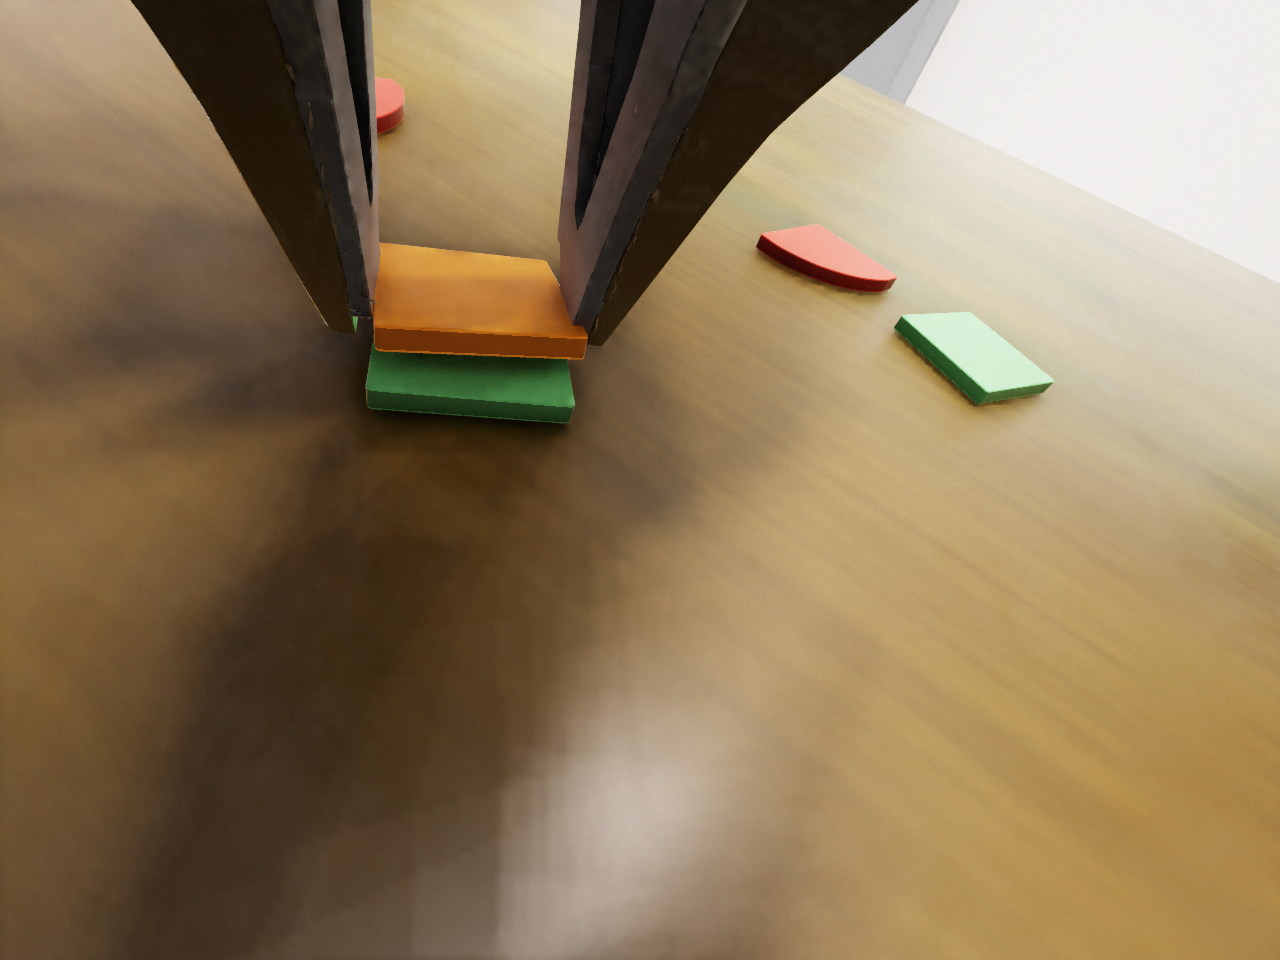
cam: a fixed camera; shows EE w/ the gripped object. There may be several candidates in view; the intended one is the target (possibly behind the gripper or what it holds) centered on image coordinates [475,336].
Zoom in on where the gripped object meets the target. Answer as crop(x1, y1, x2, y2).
crop(230, 70, 670, 510)
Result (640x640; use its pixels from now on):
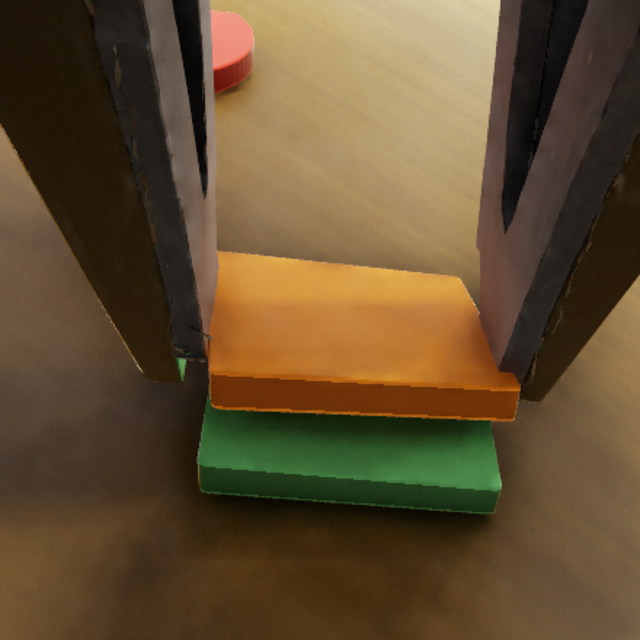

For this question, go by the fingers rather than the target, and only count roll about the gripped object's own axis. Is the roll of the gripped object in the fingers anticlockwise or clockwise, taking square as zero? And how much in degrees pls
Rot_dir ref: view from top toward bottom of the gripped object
Anticlockwise, 5 degrees

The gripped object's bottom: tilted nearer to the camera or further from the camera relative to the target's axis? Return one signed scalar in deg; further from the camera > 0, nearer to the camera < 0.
-8

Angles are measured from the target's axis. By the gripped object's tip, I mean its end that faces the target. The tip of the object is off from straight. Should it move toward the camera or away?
away

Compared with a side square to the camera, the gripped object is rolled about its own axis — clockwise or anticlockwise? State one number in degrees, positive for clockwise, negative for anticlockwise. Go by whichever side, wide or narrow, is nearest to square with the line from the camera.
-9

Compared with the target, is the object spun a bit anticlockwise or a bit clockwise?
anticlockwise

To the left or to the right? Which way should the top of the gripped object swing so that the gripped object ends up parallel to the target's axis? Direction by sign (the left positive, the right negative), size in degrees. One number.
-1

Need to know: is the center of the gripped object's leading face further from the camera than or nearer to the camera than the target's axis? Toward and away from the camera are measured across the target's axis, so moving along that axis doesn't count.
Further

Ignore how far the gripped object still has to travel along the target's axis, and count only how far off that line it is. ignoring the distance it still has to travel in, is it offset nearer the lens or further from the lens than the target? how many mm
further from the lens, 2.7 mm
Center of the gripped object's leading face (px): [353, 349]
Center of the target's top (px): [356, 388]
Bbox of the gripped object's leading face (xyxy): [205, 282, 516, 422]
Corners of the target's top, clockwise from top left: [221, 295], [476, 332], [504, 489], [194, 463]
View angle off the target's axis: 55 degrees
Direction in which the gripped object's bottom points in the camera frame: [-0.23, 0.76, 0.61]
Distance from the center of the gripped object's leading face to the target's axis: 2.7 mm
